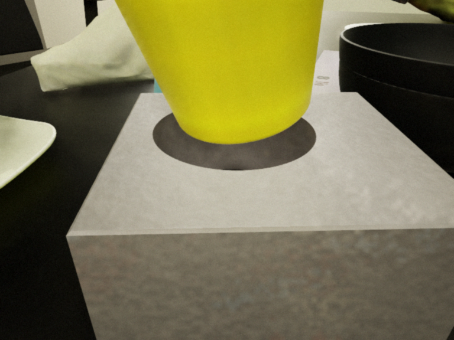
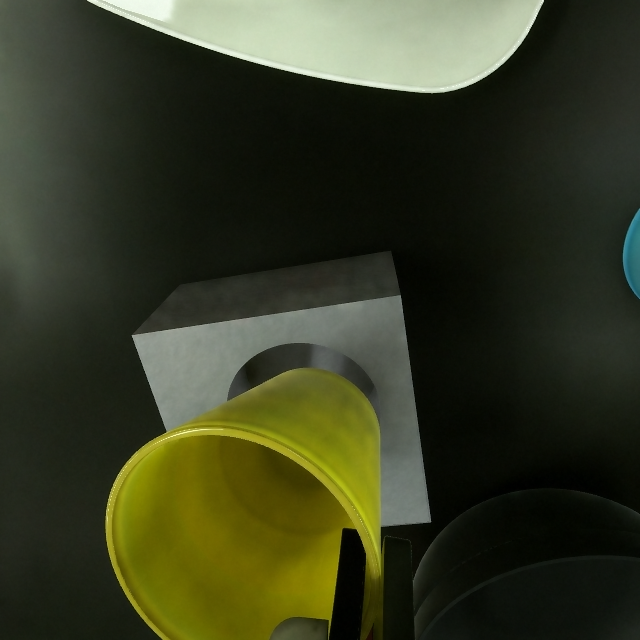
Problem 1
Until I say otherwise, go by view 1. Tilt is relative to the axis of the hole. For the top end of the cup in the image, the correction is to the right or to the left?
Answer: right
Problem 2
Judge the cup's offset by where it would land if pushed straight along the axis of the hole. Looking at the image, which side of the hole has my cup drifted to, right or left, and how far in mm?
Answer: Right, 3.3 mm
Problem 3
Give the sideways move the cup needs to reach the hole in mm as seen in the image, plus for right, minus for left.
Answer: -3.3 mm
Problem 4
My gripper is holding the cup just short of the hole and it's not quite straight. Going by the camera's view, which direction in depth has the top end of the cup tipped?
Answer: Toward the camera
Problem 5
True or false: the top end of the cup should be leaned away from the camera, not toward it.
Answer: True
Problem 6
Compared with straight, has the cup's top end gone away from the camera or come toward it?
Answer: Toward
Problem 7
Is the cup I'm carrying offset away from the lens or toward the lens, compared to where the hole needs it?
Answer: It's offset away from the lens.
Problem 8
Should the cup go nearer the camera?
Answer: Yes
